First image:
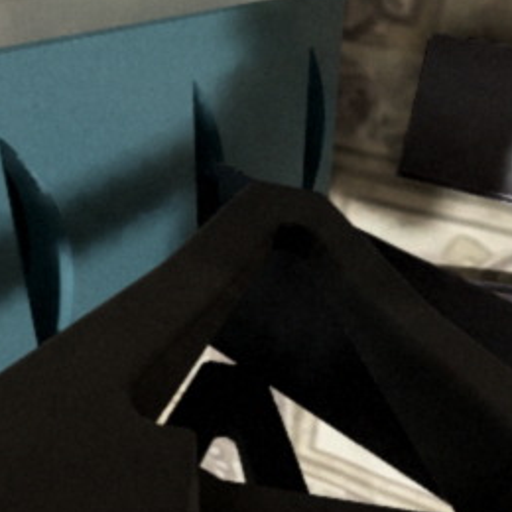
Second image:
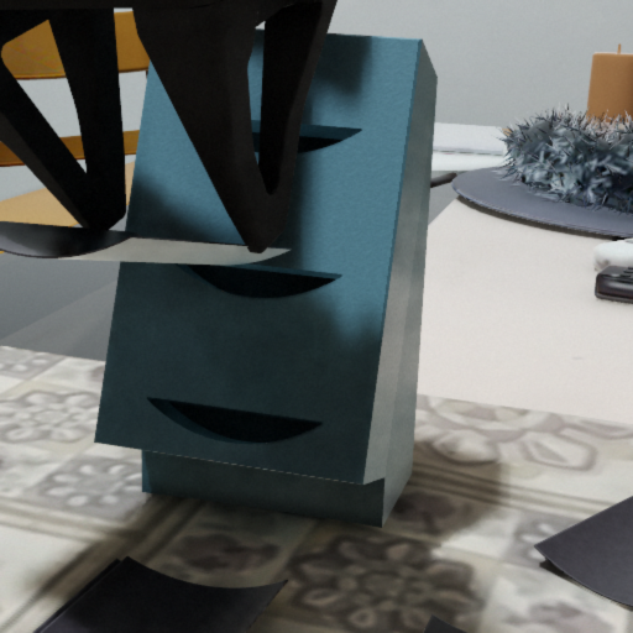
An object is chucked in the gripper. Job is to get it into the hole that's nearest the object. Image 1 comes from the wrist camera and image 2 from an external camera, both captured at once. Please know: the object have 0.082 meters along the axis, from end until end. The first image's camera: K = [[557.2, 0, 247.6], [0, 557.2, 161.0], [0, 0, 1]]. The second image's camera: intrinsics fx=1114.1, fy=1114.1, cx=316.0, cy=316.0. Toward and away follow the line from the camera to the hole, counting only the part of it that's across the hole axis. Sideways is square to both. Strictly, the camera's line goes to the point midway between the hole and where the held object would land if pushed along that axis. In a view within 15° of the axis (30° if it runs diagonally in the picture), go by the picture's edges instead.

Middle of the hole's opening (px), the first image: [211, 186]
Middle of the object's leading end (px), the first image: [209, 247]
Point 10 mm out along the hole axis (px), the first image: [243, 200]
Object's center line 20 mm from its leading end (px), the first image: [284, 290]
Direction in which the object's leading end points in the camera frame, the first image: [-0.82, -0.39, 0.42]
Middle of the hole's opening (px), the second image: [250, 280]
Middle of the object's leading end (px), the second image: [210, 252]
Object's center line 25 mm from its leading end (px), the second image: [165, 249]
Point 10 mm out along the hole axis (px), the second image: [240, 276]
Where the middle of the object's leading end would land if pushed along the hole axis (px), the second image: [216, 254]
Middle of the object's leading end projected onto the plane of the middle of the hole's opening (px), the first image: [192, 238]
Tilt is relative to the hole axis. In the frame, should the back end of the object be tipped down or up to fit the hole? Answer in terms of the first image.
up
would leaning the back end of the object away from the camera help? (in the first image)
no
